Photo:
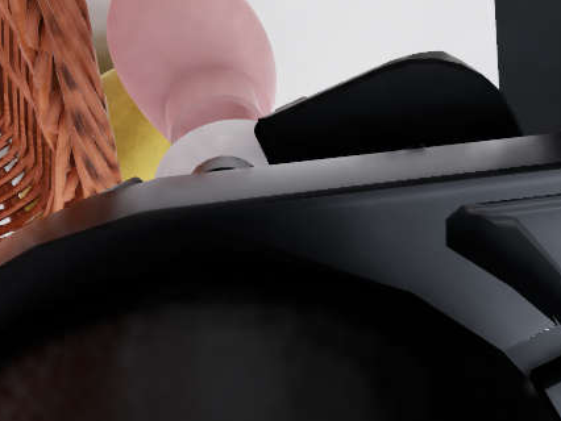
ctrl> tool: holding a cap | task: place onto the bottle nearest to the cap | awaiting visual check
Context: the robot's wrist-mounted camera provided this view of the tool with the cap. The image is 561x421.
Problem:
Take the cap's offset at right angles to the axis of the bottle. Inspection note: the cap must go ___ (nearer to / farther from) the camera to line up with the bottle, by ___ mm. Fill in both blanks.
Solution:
Farther from, 0.6 mm
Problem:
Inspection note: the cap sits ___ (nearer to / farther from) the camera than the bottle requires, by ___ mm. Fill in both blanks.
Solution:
Nearer to, 0.6 mm
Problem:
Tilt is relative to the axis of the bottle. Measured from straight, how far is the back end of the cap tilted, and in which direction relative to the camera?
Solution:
4°, toward the camera
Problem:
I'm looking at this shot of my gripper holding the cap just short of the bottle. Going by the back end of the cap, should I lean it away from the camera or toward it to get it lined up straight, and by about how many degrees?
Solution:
Away from the camera, 4°
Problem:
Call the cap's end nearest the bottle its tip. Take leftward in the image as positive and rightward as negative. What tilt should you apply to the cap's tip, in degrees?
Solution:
3°
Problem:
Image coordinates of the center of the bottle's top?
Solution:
(217, 133)
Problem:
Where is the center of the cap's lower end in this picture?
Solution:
(230, 180)
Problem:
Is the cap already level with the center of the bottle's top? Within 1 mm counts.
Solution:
No
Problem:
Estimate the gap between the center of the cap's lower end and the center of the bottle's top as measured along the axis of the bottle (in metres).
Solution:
0.0146 m
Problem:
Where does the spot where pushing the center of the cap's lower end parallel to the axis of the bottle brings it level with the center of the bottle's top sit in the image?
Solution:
(217, 130)
